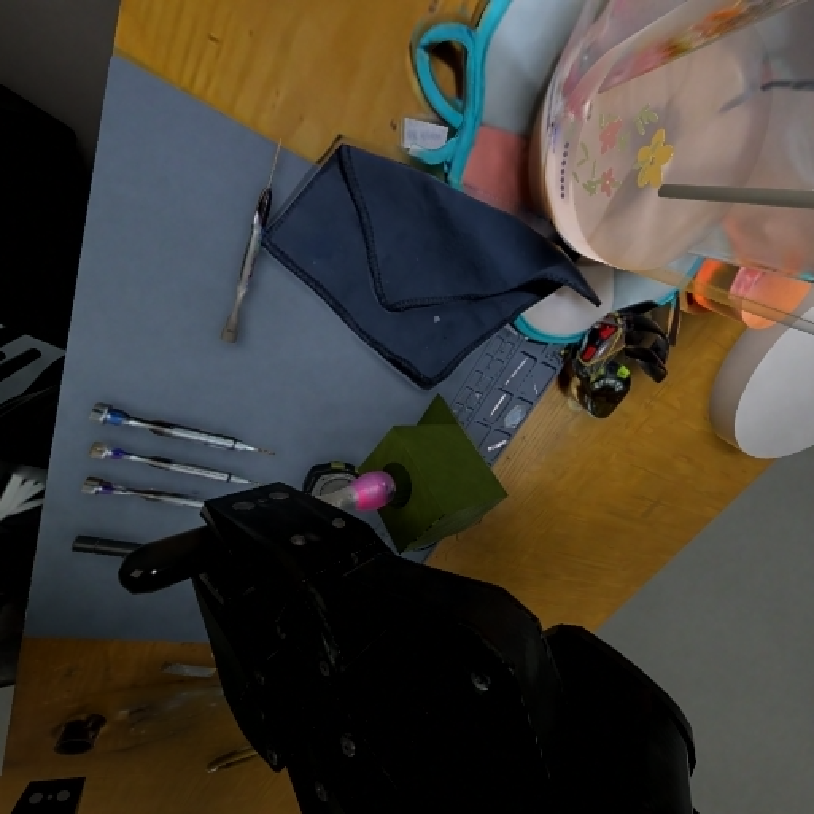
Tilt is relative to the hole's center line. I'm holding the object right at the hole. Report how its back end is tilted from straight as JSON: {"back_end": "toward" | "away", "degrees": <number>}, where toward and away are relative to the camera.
{"back_end": "toward", "degrees": 7}
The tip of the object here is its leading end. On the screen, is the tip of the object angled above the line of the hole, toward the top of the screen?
Yes
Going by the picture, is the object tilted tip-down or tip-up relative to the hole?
tip-up
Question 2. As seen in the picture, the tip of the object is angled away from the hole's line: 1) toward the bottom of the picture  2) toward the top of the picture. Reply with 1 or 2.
2
